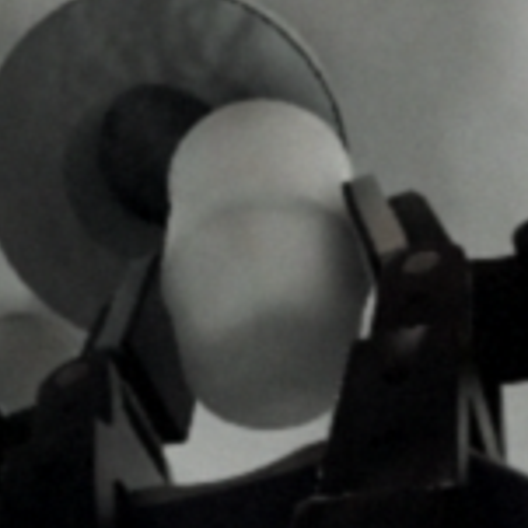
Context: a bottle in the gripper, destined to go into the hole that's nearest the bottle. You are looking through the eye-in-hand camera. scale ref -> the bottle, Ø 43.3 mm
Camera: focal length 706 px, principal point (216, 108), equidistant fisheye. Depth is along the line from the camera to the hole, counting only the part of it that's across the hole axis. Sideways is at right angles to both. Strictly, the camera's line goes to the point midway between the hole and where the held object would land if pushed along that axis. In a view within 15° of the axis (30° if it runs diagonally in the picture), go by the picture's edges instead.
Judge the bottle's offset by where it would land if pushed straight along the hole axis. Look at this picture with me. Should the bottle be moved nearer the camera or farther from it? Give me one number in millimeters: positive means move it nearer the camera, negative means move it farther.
-13.9 mm
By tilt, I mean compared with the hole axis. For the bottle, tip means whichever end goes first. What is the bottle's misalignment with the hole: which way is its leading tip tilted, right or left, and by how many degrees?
Left, 10.2 degrees
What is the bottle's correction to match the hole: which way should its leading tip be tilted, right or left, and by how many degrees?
Right, 10.2 degrees
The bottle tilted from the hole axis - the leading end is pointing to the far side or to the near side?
Near side
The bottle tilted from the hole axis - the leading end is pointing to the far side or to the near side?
Near side
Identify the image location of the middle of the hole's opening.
(152, 177)
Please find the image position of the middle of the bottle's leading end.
(260, 184)
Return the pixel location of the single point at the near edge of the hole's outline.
(198, 97)
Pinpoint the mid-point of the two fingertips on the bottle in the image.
(267, 251)
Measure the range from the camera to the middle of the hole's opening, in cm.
17.7 cm
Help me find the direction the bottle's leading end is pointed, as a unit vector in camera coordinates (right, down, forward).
[0.03, -0.33, 0.94]
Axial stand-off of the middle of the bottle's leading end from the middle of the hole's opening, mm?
Unclear from this far: probably 3 to 21 mm. A closer look would help.
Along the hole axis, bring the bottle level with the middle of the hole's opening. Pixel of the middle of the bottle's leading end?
(261, 179)
